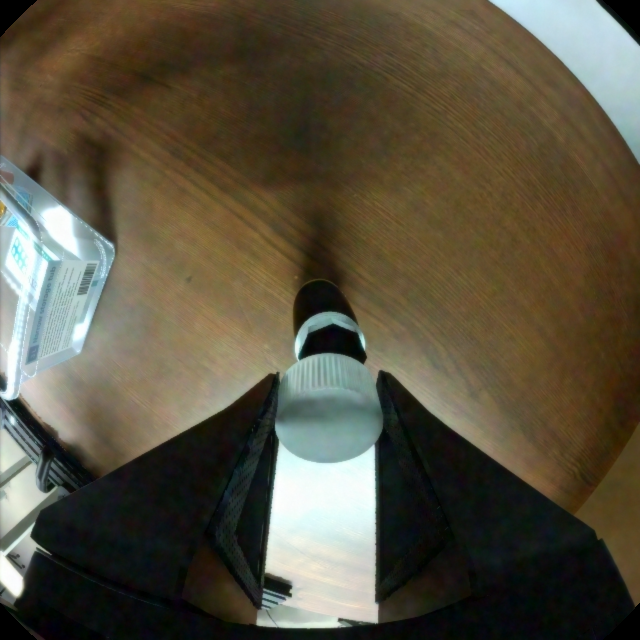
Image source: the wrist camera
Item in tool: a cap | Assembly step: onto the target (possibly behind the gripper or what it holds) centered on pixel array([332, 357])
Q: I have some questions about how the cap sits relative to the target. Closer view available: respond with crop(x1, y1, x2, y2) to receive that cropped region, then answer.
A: crop(200, 290, 410, 500)
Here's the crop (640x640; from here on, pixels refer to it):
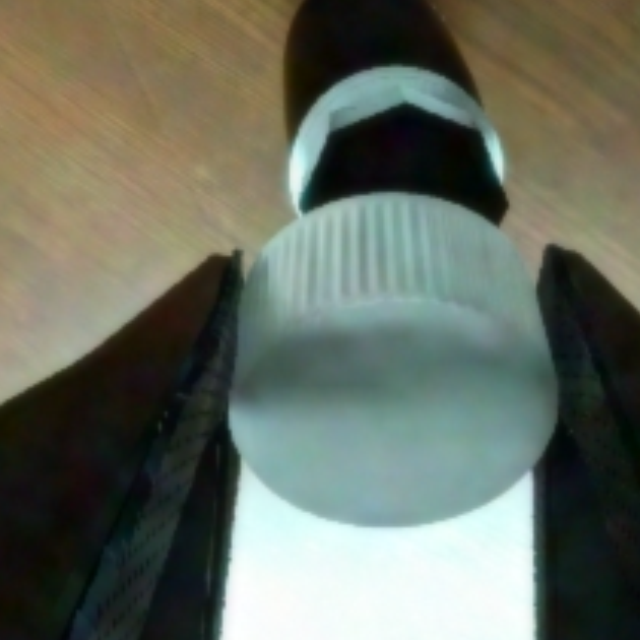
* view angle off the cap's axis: 38 degrees
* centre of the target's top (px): x=405, y=206
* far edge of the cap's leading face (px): x=409, y=422

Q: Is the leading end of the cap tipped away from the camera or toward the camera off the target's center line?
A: toward

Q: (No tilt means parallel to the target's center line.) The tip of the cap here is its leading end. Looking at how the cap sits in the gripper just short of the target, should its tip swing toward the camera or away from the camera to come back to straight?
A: Its tip should swing 14° away from the camera.
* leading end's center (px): x=388, y=319
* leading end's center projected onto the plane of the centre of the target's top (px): x=381, y=263
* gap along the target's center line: 17.2 mm

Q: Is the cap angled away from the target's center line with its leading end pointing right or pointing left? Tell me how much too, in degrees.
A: right, 3 degrees

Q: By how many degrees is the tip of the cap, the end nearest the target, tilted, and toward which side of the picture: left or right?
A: 3° to the right
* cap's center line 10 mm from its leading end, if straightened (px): x=393, y=362
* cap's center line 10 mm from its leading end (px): x=392, y=384

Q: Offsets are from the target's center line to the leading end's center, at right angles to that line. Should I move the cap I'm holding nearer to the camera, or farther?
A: I should move it nearer.

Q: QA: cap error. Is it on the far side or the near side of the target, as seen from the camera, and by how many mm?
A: Far side, 6.6 mm
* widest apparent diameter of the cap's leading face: 295 px
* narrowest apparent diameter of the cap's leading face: 231 px
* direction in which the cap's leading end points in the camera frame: [-0.02, -0.40, 0.92]
